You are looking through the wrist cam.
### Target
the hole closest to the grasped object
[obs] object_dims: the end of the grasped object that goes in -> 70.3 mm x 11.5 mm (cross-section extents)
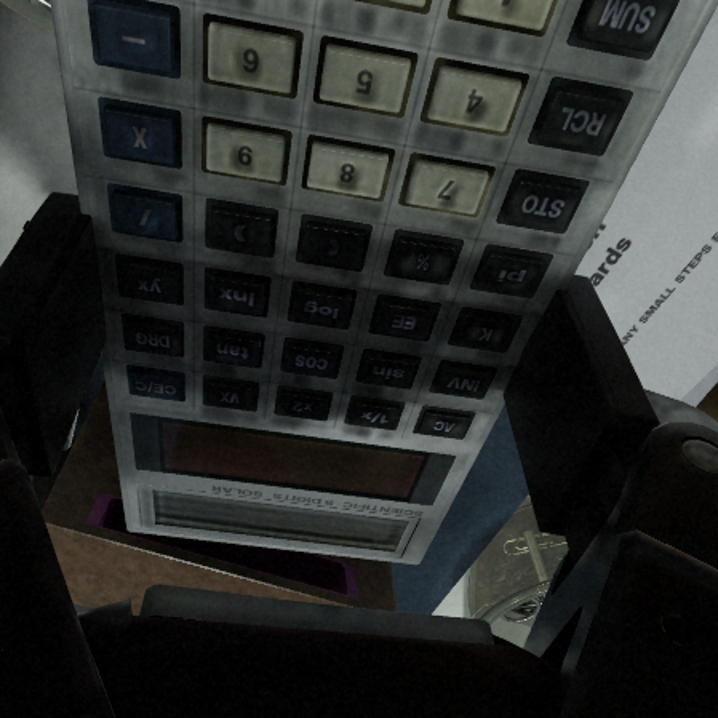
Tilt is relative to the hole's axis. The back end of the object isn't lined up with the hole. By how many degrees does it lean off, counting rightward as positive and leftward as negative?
-10°
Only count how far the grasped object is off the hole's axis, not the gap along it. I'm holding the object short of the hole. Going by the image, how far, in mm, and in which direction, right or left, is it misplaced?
9 mm, right
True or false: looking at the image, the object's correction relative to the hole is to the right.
False
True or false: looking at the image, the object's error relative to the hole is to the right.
True
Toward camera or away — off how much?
14 mm toward the camera.
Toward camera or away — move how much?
14 mm away from the camera.
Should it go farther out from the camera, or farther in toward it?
Farther out from the camera, 14 mm.
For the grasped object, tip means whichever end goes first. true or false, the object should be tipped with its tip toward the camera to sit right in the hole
true
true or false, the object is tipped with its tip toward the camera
false
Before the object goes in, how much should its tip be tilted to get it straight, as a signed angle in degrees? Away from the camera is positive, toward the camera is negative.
-17°
